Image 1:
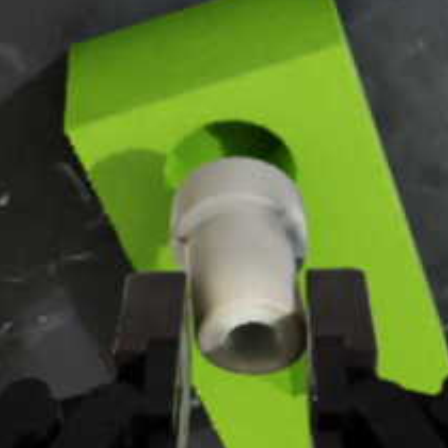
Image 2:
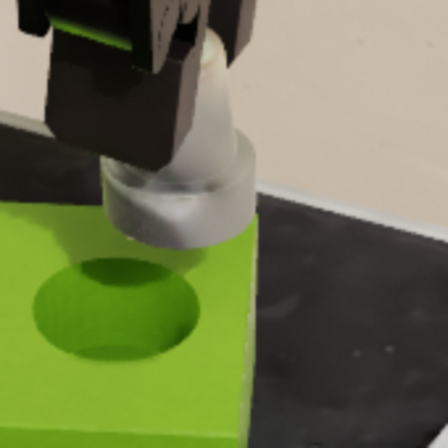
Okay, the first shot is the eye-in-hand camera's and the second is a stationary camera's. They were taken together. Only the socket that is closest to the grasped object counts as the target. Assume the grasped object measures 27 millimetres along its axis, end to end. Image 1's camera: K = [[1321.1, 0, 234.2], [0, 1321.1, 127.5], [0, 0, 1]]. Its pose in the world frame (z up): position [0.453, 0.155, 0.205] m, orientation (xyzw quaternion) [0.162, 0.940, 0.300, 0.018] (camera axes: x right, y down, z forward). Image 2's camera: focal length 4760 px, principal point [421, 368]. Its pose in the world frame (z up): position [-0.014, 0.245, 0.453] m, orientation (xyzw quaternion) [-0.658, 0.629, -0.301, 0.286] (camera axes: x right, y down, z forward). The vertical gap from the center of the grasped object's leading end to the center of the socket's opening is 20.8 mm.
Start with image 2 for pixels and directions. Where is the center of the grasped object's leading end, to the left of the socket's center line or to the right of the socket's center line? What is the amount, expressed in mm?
Right, 9 mm
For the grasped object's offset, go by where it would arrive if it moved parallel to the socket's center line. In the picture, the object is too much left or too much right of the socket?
Too much right
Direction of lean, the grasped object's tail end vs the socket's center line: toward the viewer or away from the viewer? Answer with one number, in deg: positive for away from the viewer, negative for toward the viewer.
4
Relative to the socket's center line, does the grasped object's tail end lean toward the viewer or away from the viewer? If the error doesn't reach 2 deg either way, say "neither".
Away
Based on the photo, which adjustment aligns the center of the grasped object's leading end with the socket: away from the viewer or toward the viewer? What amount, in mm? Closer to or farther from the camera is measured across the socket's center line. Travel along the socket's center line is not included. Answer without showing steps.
Away, 4 mm
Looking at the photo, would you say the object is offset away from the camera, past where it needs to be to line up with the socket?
No
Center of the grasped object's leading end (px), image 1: [238, 209]
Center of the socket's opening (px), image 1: [230, 176]
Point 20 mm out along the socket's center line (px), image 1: [238, 253]
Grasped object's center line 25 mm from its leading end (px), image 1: [236, 325]
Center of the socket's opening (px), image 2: [116, 308]
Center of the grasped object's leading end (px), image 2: [179, 207]
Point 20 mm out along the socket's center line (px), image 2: [115, 195]
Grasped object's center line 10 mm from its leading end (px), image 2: [180, 146]
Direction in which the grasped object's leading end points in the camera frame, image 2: [-0.05, 0.80, 0.60]
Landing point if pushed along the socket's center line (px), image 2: [179, 325]
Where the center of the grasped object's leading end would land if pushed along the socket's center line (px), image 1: [229, 131]
